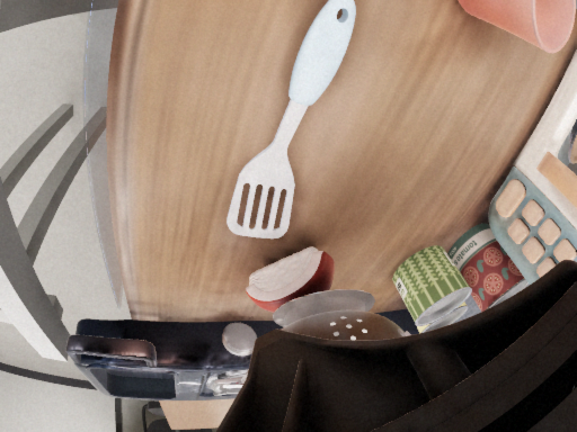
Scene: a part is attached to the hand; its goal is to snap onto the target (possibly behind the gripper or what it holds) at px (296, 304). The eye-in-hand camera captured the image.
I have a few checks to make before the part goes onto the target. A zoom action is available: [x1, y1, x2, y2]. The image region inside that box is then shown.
[250, 210, 410, 370]
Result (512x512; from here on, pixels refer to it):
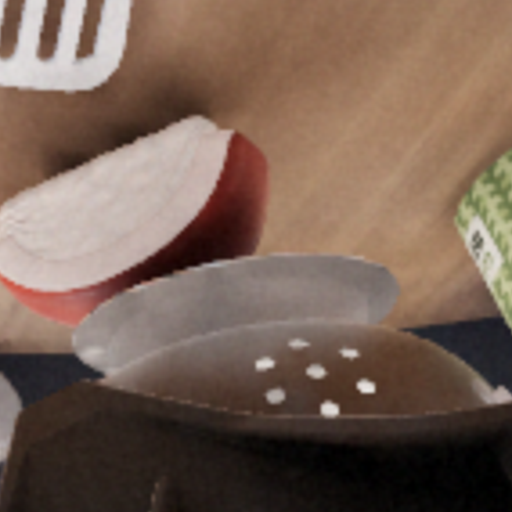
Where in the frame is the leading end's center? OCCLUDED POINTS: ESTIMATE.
(237, 323)
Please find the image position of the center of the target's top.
(147, 301)
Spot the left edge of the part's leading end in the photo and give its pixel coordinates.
(76, 351)
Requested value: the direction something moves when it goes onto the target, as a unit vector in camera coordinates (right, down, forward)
[-0.23, -0.67, 0.70]
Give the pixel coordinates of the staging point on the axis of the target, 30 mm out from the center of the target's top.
(189, 441)
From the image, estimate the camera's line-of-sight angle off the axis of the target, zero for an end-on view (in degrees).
63
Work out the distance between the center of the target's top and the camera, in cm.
17.7 cm
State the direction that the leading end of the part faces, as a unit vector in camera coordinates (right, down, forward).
[-0.10, -0.75, 0.66]
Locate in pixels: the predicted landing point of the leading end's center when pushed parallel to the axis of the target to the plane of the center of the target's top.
(218, 269)
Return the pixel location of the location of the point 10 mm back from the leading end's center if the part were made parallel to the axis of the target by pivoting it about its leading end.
(253, 371)
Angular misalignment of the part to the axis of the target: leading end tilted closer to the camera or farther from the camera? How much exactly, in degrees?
3 degrees closer
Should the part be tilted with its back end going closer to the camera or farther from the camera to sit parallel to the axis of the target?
closer
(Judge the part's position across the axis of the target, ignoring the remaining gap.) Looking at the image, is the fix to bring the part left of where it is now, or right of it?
The fix is to bring it left.
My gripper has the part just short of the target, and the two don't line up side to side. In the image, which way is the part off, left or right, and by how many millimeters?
Right, 14.7 mm
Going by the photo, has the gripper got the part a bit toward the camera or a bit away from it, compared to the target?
A bit toward the camera, 3.5 mm.
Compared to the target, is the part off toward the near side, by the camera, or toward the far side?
Toward the near side, 3.5 mm.
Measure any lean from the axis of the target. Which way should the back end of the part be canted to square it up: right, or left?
It should be canted right.
